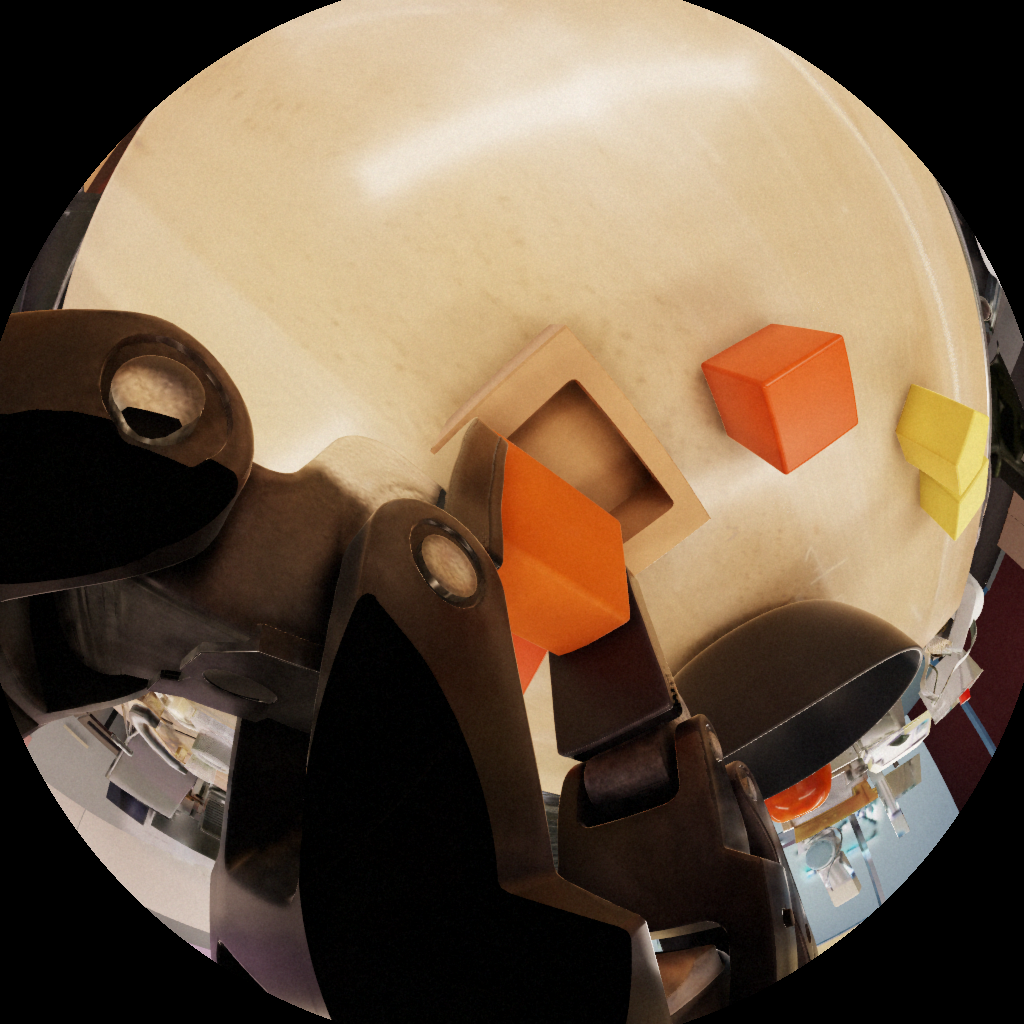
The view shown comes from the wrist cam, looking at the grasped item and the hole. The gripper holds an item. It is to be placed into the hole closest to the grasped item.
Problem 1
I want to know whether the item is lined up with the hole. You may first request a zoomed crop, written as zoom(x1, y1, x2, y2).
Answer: zoom(190, 190, 750, 750)
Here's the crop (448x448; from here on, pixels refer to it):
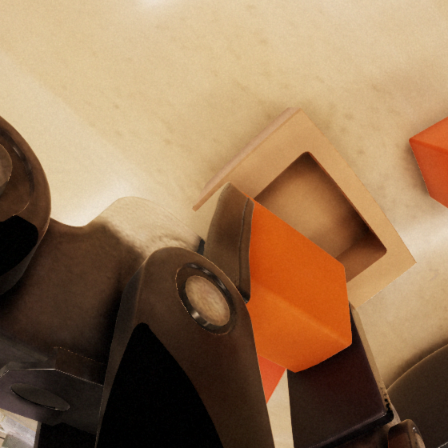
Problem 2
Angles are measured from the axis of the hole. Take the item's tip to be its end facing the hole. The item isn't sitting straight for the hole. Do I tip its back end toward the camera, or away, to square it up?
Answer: Toward
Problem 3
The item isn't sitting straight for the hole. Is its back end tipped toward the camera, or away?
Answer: Away
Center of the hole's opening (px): [322, 230]
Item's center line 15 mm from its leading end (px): [269, 286]
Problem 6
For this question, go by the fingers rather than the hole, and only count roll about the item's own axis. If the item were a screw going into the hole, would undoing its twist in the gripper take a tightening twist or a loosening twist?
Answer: It would take a tightening twist of 11 degrees.
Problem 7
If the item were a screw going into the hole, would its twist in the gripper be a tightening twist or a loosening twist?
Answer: It would be a loosening twist of 11 degrees.
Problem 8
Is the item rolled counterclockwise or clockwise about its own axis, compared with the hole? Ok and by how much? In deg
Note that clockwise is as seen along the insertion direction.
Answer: 10 degrees counterclockwise
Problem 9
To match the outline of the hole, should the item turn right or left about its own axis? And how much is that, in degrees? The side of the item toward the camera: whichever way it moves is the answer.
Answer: 10 degrees right
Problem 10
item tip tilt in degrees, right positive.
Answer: 10
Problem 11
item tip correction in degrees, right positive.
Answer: -10
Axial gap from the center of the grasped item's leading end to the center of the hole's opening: 4.0 mm
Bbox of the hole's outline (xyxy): [242, 149, 388, 295]
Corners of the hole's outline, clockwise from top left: [242, 207], [307, 149], [388, 251], [331, 295]
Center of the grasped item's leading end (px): [273, 250]
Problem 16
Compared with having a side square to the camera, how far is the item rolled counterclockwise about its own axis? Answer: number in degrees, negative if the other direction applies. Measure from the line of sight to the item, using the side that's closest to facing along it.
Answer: -32
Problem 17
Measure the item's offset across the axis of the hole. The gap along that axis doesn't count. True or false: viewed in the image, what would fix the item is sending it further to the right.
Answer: True
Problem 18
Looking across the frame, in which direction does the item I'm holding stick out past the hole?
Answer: To the left.
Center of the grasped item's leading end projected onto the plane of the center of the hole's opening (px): [273, 244]
